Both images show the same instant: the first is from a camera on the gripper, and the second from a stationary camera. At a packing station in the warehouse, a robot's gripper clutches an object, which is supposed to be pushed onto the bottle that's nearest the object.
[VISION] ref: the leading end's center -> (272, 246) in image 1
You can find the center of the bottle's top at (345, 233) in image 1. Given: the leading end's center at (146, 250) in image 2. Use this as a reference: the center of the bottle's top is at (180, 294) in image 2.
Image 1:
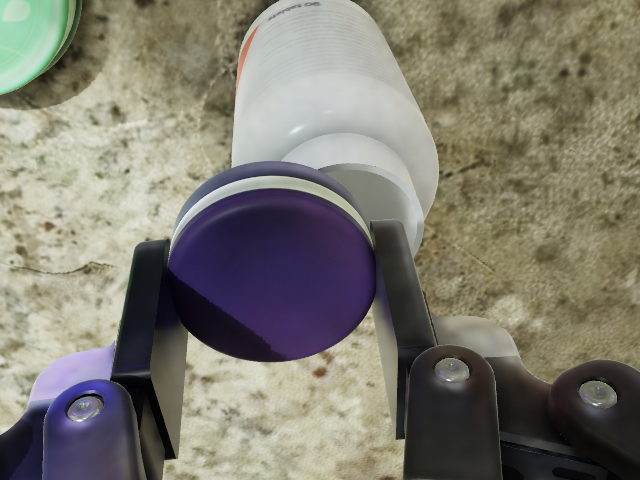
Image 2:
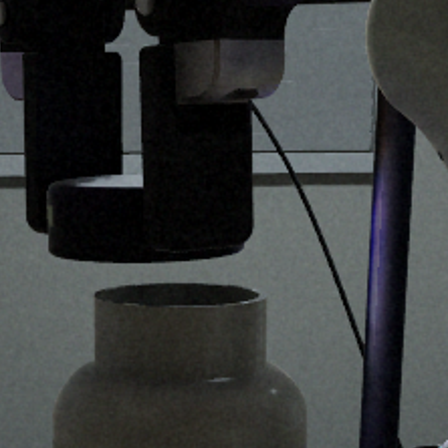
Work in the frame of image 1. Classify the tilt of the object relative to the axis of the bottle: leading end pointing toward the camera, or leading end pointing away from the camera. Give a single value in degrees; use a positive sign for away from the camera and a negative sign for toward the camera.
-1
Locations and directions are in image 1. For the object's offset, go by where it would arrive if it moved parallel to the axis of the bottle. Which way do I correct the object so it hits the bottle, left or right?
right
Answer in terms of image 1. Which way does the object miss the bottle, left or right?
left
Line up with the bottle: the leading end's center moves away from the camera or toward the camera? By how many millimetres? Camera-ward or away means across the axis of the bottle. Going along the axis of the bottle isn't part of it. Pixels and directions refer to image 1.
away, 4 mm
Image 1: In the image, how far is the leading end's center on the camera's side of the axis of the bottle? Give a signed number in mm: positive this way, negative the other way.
4
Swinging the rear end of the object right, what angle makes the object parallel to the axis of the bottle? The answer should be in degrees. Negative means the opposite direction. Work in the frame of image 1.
0
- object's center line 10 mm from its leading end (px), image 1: (273, 276)
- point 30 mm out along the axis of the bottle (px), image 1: (363, 325)
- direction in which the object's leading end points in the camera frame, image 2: [0.02, 0.98, 0.21]
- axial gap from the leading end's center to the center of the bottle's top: 7 mm
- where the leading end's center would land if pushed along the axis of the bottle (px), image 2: (146, 284)
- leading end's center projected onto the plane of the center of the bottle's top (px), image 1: (271, 227)
